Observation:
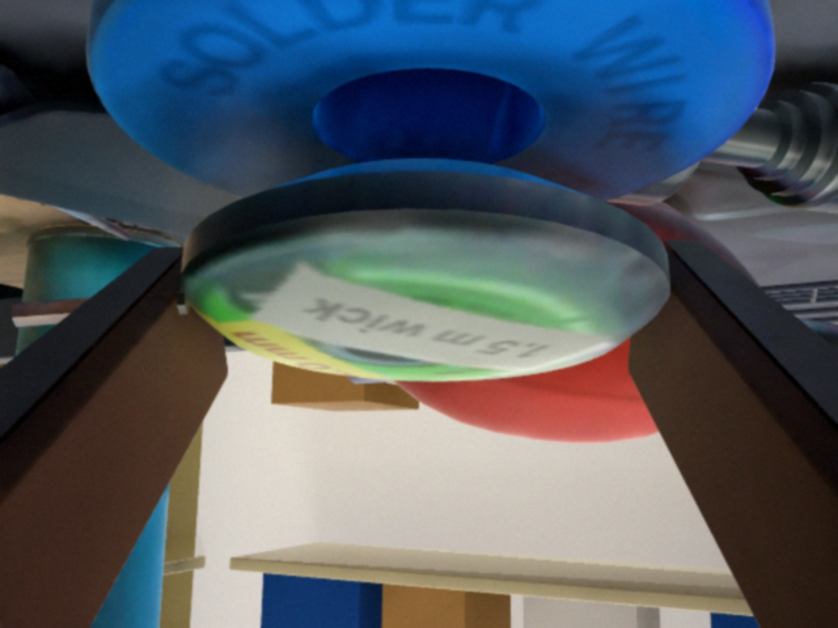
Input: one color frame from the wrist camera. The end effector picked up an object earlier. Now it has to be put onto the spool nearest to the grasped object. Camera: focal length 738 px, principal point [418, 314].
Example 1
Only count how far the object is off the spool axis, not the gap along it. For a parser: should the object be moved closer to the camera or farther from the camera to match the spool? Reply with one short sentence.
It should be moved closer to the camera.
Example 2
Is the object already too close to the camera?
No
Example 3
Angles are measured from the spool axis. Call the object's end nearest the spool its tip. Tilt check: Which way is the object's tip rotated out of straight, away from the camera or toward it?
The tip is rotated 6° away from the camera.
